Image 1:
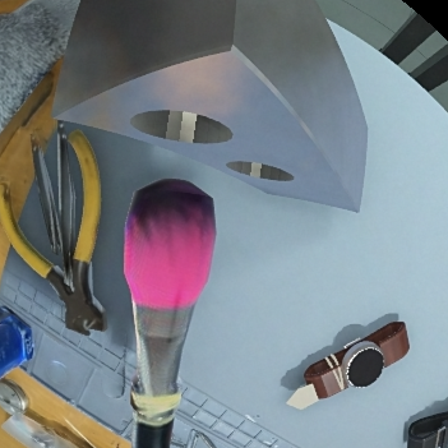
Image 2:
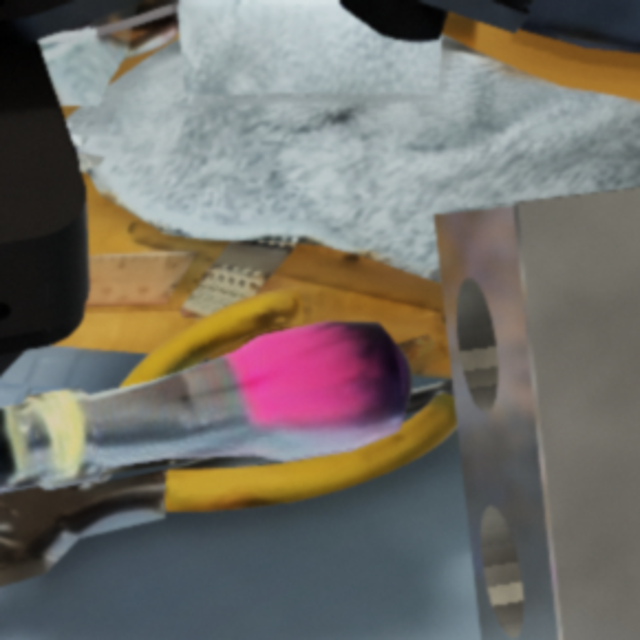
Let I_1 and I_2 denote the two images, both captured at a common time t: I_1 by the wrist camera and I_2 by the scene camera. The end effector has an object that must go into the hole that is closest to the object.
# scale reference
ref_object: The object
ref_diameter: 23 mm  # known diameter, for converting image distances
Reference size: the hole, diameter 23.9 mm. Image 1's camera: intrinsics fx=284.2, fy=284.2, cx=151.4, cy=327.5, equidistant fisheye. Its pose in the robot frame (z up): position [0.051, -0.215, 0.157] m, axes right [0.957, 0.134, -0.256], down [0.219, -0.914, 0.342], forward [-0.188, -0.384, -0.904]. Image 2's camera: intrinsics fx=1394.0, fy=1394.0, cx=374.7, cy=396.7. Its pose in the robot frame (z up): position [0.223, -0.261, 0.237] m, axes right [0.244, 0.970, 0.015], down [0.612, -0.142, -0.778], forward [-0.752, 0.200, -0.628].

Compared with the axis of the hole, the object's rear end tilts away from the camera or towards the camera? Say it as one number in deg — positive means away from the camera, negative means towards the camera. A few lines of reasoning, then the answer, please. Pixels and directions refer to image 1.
Leading end at (174, 180)
50 mm back along its center line: (158, 361)
If it were straight, that would be at (148, 359)
The difference has a component of 0.9 px towards the camera
At about 1.66 px/mm, that's 0.9 / 1.66 = 0.5 mm
Its rear end leans asin(0.5 / 50) = 1° that way, so its leading end points away from the camera
Answer: -1
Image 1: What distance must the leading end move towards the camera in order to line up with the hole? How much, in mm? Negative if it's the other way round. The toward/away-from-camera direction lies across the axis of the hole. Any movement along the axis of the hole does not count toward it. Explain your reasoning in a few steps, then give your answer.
Image 1: leading end at (174, 180), hole at (181, 129)
Image 2: leading end at (405, 373), hole at (476, 345)
Let g be the gap along the axis, d the offset away from image 1's camera, and s the offset to the right in image 1
s ≈ 0.1 mm
In image 1 it looks 13.5 mm out along the axis: 0.95 g + 0.31 d = 13.5
In image 2 it looks 3.1 mm across the axis (down is positive): 0.64 d + 0.77 s = 3.1
Solving: g = 12.7 mm, d = 4.7 mm
Answer: 4.7
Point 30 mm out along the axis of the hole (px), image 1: (163, 249)
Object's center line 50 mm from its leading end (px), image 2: (124, 426)
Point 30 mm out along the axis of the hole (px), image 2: (310, 369)
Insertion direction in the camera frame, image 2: [0.97, -0.14, 0.20]
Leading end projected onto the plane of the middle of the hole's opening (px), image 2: (473, 363)
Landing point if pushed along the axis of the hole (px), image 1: (181, 134)
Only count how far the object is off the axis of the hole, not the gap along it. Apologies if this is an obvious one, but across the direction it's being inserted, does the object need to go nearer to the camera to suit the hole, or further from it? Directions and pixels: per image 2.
nearer
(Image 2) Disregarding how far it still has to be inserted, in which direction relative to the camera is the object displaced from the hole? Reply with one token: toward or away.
away
